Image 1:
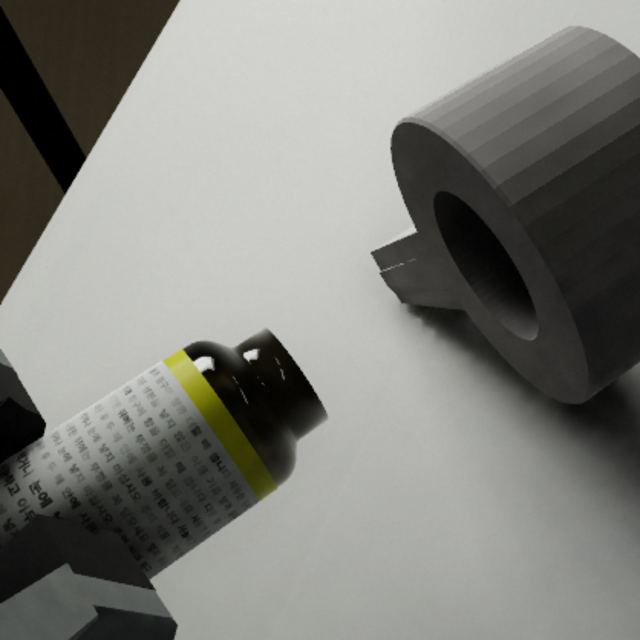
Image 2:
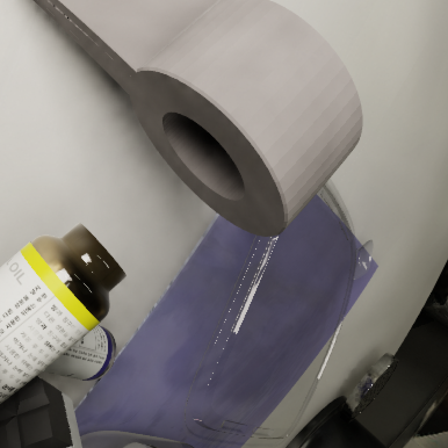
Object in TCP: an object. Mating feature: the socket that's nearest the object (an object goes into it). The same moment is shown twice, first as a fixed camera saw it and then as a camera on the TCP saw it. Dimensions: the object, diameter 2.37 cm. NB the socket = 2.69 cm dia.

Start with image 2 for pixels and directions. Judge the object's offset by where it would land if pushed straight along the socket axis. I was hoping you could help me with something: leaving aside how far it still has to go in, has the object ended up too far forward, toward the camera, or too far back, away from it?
forward
